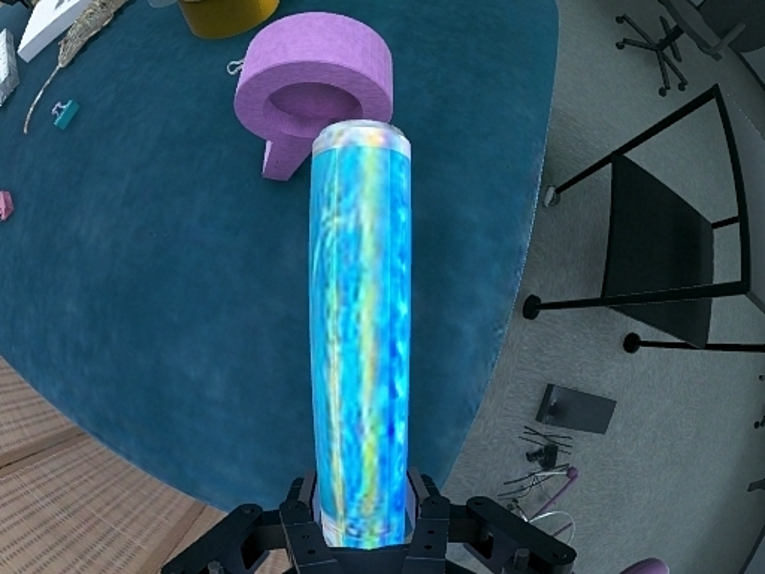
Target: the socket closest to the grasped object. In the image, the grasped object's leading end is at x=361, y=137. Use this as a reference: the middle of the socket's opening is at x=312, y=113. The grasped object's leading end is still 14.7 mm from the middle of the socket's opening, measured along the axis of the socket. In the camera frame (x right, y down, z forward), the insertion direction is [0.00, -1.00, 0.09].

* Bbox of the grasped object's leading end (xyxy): [318, 118, 405, 152]
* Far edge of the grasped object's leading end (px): x=357, y=152
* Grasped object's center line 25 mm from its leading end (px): x=360, y=186
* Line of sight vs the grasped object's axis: 66 degrees
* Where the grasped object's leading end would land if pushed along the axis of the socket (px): x=362, y=113
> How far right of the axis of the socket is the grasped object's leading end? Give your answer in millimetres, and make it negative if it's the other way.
24.7
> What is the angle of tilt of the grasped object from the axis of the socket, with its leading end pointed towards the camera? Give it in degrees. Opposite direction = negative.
7
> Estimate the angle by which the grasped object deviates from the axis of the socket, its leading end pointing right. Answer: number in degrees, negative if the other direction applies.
-1
